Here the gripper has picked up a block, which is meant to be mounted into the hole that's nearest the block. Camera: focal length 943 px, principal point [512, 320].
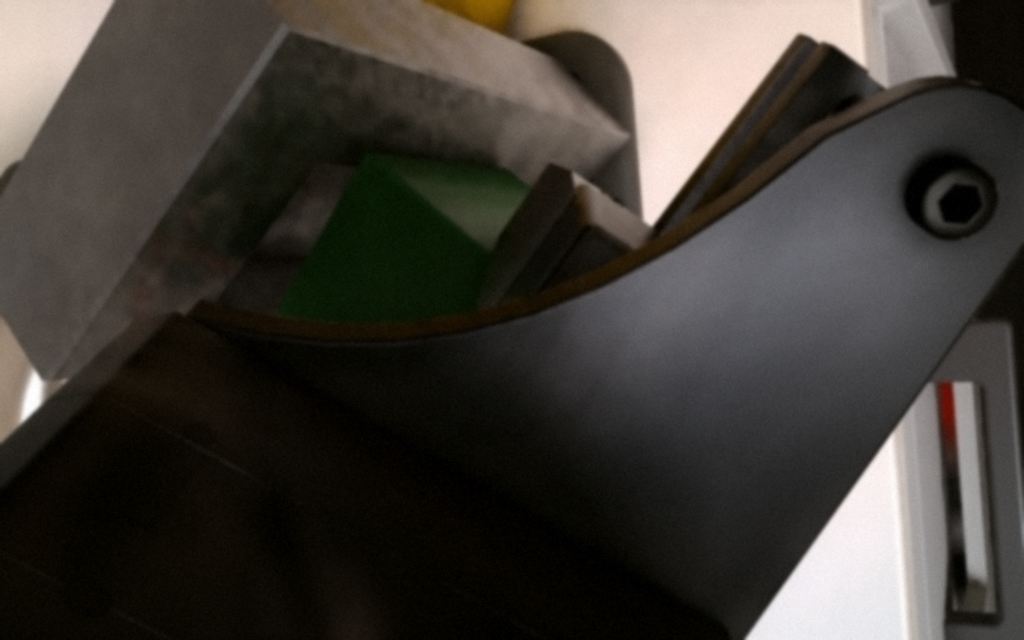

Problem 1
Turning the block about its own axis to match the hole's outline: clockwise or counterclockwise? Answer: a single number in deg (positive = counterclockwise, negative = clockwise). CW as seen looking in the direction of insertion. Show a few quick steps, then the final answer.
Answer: Across its leading end, its midline runs from [359, 301] to [444, 159]
Matched to the hole, that would run from [359, 301] to [444, 159]
So it's rolled about 0°
So: 0
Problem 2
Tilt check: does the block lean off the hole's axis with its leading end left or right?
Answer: left
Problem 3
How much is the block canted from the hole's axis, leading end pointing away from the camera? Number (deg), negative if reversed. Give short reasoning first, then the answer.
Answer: If it were straight, the block would be seen about 65° from end-on
It's seen about 64° from end-on
Its back end leans 65 - 64 = 1° closer to the camera, so its leading end points farther from the camera
So: 1
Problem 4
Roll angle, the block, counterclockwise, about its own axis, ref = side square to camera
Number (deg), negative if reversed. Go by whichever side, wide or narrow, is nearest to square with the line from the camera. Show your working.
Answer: Across its leading end, its midline runs from [359, 301] to [444, 159]
Square to the camera, that would run from [343, 299] to [457, 166]
So it's rolled about 21° counterclockwise
So: 21
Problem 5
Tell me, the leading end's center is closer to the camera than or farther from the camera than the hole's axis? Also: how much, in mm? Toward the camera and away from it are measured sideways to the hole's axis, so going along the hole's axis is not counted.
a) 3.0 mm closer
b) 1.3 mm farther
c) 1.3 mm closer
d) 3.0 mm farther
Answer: a
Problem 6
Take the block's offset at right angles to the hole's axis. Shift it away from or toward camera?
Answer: Away
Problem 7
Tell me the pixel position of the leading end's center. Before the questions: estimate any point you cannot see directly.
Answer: [400, 233]
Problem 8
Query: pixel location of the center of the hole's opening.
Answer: [358, 247]
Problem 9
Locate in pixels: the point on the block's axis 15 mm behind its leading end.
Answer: [474, 295]
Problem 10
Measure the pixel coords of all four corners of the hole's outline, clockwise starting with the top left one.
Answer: [319, 162], [489, 186], [386, 308], [200, 321]
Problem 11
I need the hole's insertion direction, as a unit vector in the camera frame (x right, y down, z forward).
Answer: [-0.61, -0.74, 0.29]
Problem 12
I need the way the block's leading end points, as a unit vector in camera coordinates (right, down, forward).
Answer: [-0.73, -0.62, 0.30]
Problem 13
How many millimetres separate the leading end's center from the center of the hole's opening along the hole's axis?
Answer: 3.8 mm
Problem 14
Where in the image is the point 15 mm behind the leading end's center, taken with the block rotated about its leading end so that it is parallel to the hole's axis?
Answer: [461, 308]
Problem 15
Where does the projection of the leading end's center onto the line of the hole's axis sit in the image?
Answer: [372, 266]
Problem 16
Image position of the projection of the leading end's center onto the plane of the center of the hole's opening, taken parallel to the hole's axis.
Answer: [385, 214]
